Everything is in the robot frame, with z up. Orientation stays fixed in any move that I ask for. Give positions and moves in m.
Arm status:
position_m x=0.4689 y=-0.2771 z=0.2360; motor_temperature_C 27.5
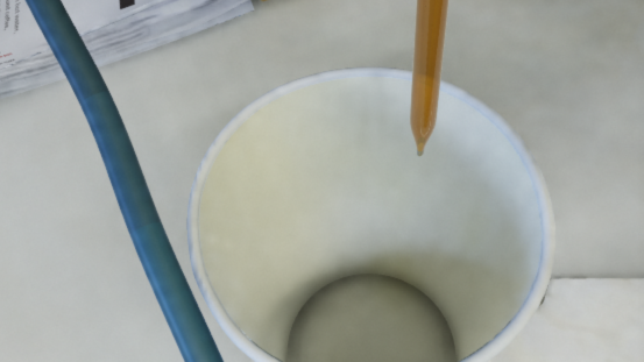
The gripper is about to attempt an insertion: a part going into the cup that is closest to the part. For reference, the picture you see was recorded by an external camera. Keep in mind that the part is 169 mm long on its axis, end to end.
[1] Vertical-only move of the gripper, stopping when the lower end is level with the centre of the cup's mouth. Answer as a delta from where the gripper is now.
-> x=0.0000 y=0.0000 z=-0.0162

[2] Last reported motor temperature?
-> 27.5 C

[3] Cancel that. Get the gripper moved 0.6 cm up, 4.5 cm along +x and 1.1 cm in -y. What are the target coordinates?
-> x=0.5139 y=-0.2881 z=0.2420
